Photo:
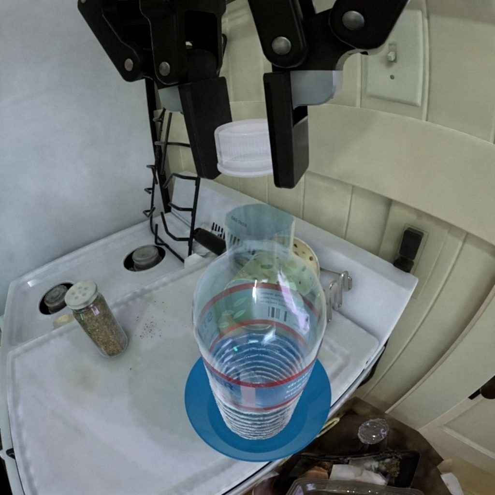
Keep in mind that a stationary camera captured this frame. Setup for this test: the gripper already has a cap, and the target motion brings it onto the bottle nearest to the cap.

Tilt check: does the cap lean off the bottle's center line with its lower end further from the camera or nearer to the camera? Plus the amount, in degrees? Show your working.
If it were straight, the cap would be seen about 76° from end-on
It's seen about 70° from end-on
Its back end leans 76 - 70 = 6° nearer to the camera, so its lower end points further from the camera
Answer: Further, 6 degrees
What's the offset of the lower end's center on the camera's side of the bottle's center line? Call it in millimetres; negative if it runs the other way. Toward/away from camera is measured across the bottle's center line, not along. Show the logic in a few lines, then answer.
Lower end at x=254, y=162, bottle at x=258, y=217
Gap along the axis ≈ 15.1 mm
Pushed straight on, it lands at x=255, y=198
Its miss has a component of 18.7 px further from the camera
Scale that way ≈ 1.11 px/mm
Offset = 18.7 / 1.11 = 16.8 mm
Answer: -16.8
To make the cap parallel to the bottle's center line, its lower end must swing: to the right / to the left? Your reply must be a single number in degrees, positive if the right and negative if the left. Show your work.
Lower end at x=254, y=162
10 mm back along its center line: x=252, y=137
If it were straight, that would be at x=253, y=137
The difference has a component of 1.6 px to the left
At about 2.73 px/mm, that's 1.6 / 2.73 = 0.6 mm
Its back end leans asin(0.6 / 10) = 3° that way, so its lower end points to the right
Answer: -3
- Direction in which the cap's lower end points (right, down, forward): [0.10, 0.76, 0.64]
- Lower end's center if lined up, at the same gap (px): x=258, y=175
